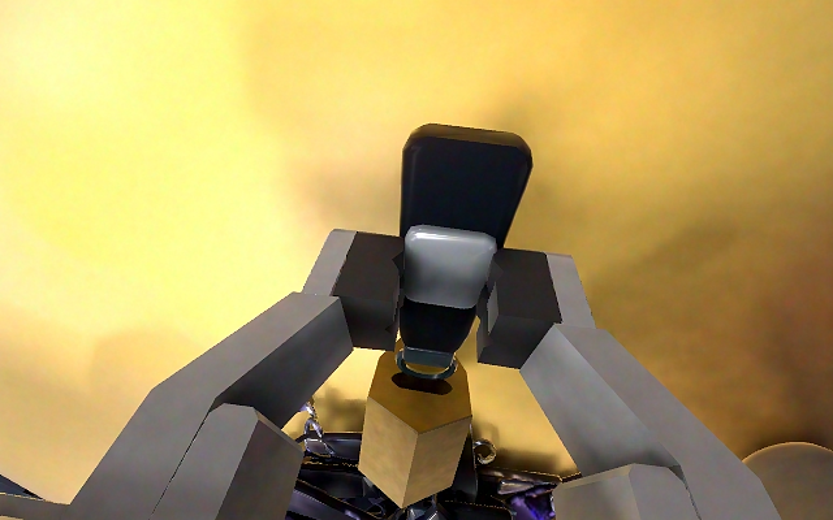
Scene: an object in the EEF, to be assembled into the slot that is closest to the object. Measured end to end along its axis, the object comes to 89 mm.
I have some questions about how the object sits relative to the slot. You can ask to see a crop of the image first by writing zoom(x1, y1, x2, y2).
zoom(310, 190, 560, 440)
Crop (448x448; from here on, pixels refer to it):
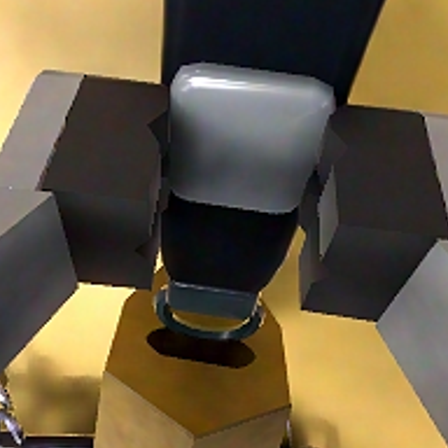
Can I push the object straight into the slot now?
Not yet. Tilt the object's tail end 26 deg further from the camera, pivoting on its leading end. Then guide it straight in.
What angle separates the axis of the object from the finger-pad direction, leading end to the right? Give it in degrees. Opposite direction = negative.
-1
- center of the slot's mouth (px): [200, 346]
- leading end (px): [203, 336]
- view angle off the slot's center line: 47 deg
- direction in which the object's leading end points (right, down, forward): [-0.06, 0.68, 0.73]
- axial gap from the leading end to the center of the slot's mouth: 3 mm
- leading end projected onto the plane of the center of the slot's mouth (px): [201, 346]
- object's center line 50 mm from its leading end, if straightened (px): [251, 106]
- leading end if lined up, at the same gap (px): [203, 336]
